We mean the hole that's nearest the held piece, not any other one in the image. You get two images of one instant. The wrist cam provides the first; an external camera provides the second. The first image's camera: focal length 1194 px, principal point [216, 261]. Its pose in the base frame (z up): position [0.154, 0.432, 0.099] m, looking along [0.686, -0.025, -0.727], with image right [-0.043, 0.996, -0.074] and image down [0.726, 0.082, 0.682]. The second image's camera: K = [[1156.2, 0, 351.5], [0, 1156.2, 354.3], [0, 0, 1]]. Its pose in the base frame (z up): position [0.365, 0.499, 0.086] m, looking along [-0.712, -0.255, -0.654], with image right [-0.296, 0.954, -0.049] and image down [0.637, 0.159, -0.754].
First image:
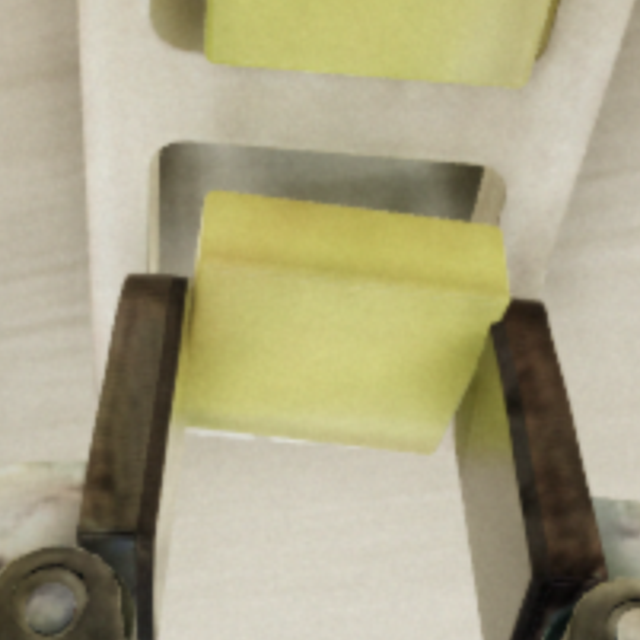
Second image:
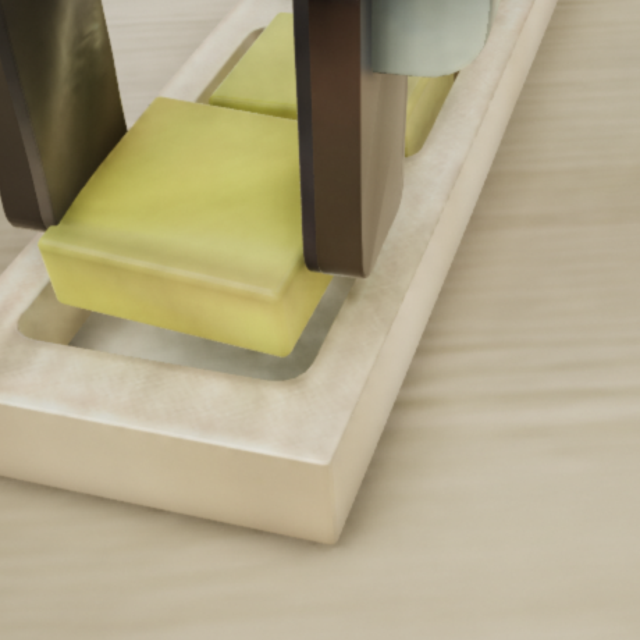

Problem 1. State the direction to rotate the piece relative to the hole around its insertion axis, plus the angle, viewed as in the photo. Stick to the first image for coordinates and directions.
counterclockwise, 4°
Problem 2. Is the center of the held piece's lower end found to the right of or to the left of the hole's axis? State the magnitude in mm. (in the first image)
Right, 2.0 mm
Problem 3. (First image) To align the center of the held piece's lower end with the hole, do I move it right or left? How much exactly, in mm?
Left, 2.0 mm
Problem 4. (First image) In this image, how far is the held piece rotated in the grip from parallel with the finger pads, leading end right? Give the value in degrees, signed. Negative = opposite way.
0
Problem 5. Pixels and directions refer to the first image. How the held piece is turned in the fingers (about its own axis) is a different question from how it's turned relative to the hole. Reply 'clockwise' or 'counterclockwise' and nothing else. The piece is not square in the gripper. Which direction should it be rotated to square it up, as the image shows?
counterclockwise
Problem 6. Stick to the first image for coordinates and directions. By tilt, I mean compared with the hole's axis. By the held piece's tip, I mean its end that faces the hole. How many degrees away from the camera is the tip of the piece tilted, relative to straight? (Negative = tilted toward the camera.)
-7°
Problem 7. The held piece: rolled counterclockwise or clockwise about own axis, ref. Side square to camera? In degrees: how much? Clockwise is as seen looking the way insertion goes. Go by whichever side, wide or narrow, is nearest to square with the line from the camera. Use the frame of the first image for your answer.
Clockwise, 10°
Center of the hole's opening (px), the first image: [312, 282]
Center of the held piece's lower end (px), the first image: [329, 294]
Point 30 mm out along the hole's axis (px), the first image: [307, 488]
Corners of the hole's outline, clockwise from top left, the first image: [148, 138], [513, 167], [449, 402], [146, 377]
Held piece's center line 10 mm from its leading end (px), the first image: [328, 363]
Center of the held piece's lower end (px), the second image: [223, 249]
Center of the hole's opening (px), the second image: [210, 264]
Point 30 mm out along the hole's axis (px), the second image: [177, 56]
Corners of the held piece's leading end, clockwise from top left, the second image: [170, 155], [381, 196], [288, 363], [55, 305]
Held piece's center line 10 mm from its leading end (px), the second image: [211, 190]
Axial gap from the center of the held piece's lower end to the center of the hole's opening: 2.4 mm
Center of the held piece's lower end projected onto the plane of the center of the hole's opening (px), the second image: [226, 264]
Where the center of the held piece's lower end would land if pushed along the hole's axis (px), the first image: [329, 280]
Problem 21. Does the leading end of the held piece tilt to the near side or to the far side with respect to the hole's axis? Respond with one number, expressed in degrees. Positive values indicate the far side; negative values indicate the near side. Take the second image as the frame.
6
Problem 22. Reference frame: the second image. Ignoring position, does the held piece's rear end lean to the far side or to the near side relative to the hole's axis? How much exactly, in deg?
Near side, 6°
